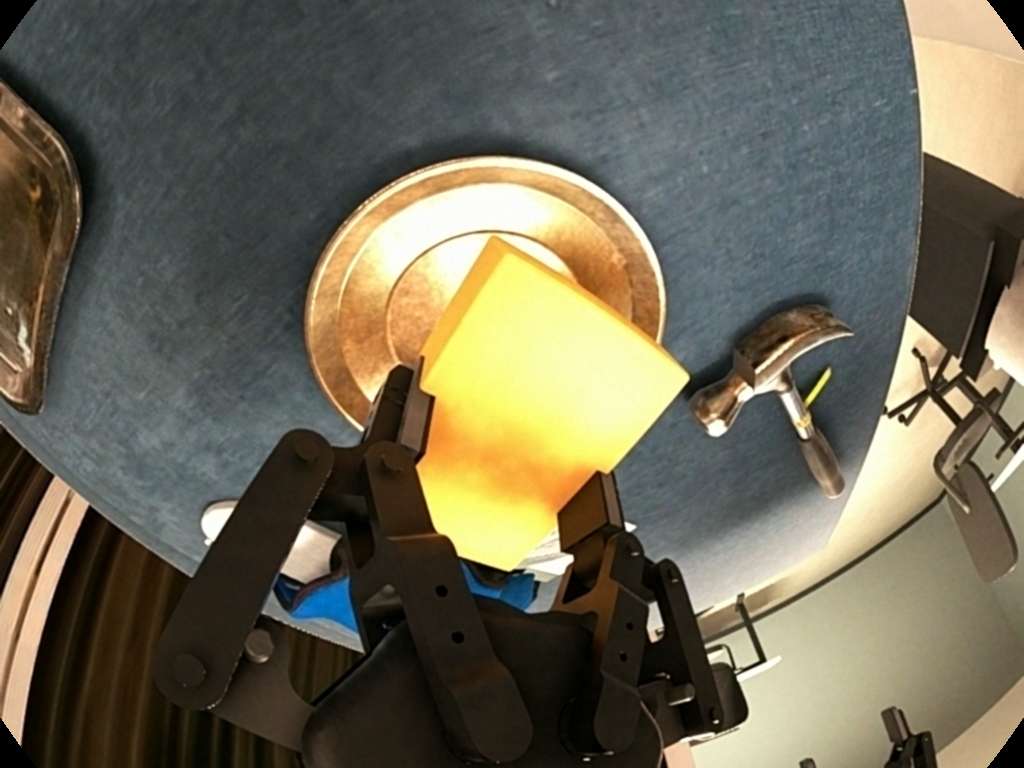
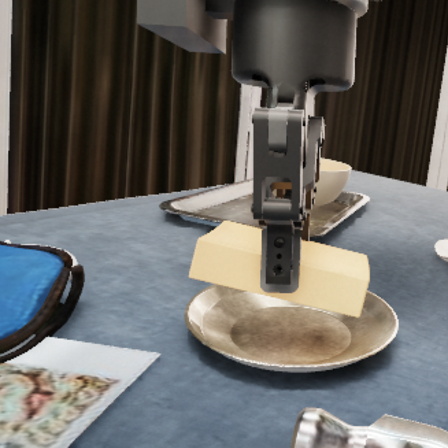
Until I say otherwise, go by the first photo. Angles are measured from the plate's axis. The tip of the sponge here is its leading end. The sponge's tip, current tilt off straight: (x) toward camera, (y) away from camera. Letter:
y

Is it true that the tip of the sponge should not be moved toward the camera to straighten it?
No

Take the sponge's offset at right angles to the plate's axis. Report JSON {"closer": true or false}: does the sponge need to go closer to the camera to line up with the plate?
{"closer": true}

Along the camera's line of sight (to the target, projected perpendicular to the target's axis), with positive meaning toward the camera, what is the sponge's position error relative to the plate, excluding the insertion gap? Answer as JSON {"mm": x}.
{"mm": -12.1}
